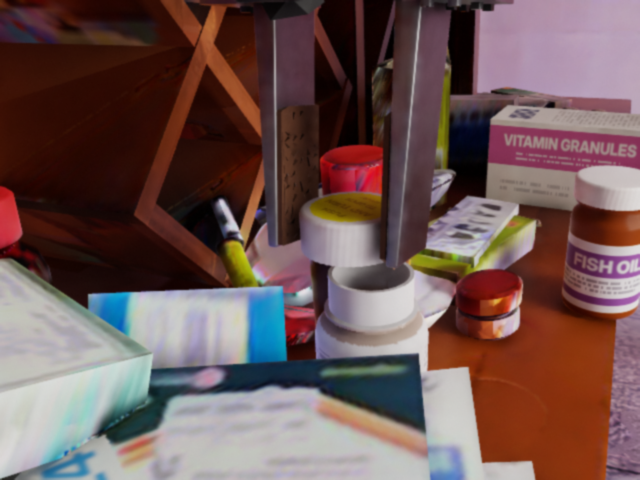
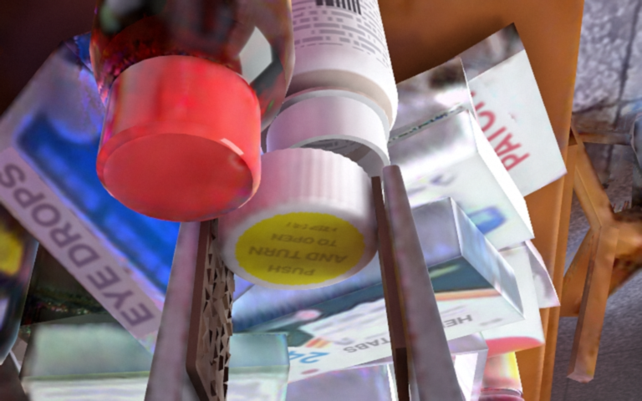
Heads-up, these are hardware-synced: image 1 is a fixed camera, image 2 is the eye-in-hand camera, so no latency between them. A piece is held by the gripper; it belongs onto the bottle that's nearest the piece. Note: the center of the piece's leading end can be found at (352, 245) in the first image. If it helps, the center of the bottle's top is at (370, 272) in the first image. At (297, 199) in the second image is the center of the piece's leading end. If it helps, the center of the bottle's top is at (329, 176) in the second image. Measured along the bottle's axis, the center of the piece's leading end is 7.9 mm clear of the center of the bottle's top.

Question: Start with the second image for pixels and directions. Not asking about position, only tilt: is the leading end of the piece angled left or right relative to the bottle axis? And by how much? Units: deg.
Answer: 0.8 deg right
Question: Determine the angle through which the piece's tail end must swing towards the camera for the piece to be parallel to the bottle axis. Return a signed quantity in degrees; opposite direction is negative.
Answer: -0.4
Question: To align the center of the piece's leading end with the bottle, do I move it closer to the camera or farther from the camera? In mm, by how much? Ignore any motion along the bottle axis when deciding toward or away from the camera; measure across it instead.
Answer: 2.1 mm farther
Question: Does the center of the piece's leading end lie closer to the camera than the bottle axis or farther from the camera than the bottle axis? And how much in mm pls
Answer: 2.1 mm closer
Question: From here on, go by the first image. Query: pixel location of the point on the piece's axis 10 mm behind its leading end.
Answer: (351, 219)
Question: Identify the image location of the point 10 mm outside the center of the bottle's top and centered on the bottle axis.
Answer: (370, 247)
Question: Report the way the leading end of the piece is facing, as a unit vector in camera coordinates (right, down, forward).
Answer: [0.04, 0.92, 0.38]
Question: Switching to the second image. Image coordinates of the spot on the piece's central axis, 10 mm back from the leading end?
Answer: (299, 233)
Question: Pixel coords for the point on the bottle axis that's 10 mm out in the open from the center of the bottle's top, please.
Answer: (333, 208)
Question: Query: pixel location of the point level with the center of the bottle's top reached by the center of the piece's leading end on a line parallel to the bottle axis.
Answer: (295, 174)
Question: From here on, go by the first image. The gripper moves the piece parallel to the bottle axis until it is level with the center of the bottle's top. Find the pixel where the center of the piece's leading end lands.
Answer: (352, 265)
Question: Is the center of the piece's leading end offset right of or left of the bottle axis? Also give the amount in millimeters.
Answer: 6.5 mm left
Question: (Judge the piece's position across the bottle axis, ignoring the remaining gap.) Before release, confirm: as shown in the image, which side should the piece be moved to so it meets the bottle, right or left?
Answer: Right
